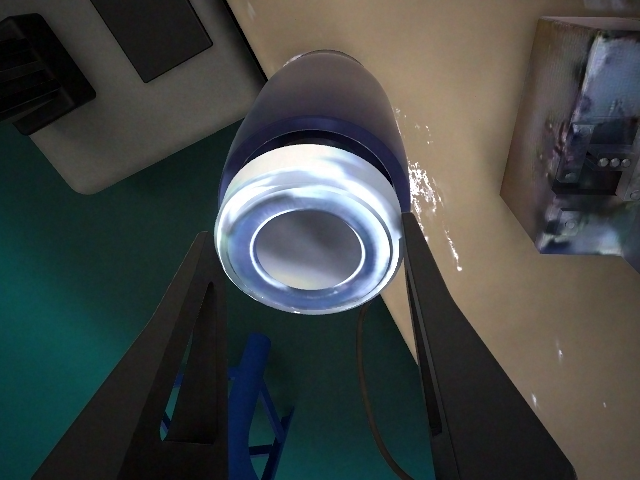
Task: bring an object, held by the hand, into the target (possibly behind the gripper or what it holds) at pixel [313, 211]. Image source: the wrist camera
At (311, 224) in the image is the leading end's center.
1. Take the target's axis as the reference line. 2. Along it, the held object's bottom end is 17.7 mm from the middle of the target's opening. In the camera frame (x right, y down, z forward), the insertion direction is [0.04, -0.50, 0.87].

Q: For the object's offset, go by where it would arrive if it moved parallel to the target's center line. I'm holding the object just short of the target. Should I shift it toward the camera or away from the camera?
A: I should shift it away from the camera.
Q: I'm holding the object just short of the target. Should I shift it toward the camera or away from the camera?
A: I should shift it away from the camera.
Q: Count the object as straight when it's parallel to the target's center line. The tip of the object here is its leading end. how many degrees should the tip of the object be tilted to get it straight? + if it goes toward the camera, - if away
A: -10°
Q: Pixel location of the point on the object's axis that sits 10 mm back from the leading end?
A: (309, 243)
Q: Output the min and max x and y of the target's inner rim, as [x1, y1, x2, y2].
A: [230, 129, 396, 279]
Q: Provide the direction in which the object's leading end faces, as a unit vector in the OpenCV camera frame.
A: [0.04, -0.64, 0.77]
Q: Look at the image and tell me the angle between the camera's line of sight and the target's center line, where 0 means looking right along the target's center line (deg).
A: 27
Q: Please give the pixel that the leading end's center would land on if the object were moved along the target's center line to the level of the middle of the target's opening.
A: (313, 202)
